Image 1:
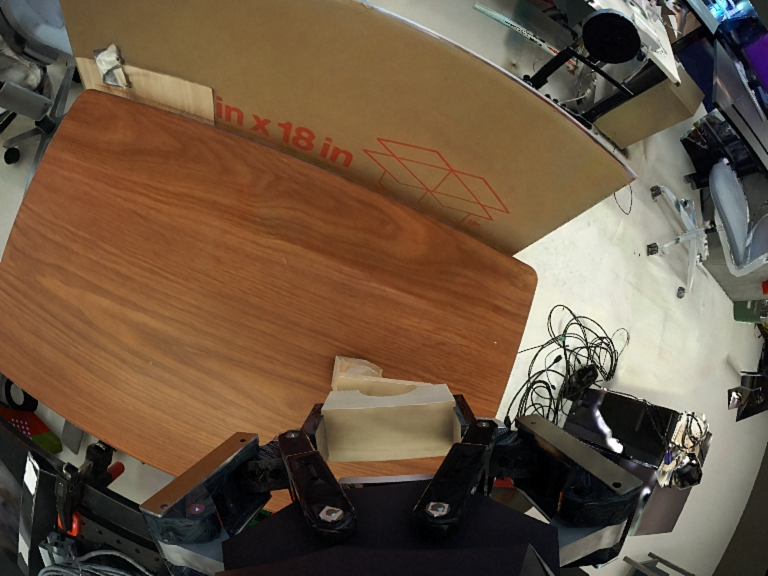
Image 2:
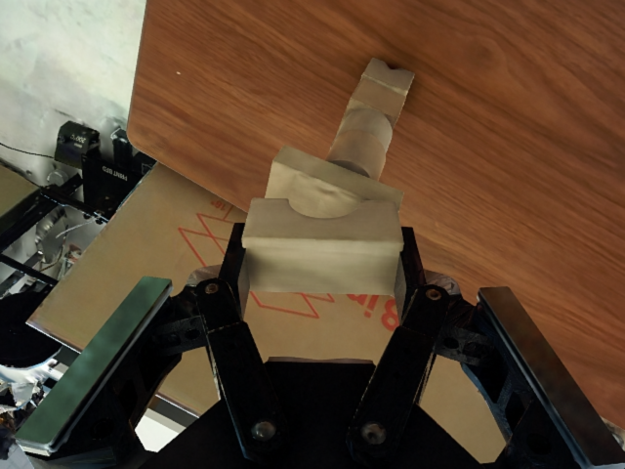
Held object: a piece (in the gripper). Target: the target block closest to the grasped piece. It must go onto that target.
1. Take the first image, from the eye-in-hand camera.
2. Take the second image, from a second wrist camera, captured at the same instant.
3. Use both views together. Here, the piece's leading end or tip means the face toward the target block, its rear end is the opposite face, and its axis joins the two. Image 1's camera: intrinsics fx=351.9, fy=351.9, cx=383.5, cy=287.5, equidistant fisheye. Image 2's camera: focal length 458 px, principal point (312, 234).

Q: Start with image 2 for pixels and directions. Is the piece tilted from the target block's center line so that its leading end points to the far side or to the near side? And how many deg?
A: 9° to the far side
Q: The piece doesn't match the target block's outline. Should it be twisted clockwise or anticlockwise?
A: clockwise
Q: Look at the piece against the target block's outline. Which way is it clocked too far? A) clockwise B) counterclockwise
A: B
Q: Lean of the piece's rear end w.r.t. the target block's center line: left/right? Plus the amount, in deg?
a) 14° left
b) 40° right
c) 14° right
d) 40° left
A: c
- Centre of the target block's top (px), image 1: (387, 406)
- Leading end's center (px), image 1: (389, 412)
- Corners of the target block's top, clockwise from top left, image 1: (338, 375), (440, 387), (431, 433), (330, 425)
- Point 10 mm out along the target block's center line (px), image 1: (392, 411)
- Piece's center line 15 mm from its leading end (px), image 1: (389, 423)
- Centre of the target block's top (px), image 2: (327, 209)
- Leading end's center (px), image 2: (323, 225)
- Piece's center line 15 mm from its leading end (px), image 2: (322, 246)
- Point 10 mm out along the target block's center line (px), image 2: (320, 222)
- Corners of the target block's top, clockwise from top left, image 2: (271, 159), (400, 211), (378, 254), (261, 207)
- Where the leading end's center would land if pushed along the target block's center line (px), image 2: (330, 209)
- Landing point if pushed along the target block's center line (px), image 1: (384, 407)
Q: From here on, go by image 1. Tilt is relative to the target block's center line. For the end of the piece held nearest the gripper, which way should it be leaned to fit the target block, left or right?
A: right
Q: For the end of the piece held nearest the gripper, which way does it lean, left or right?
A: left
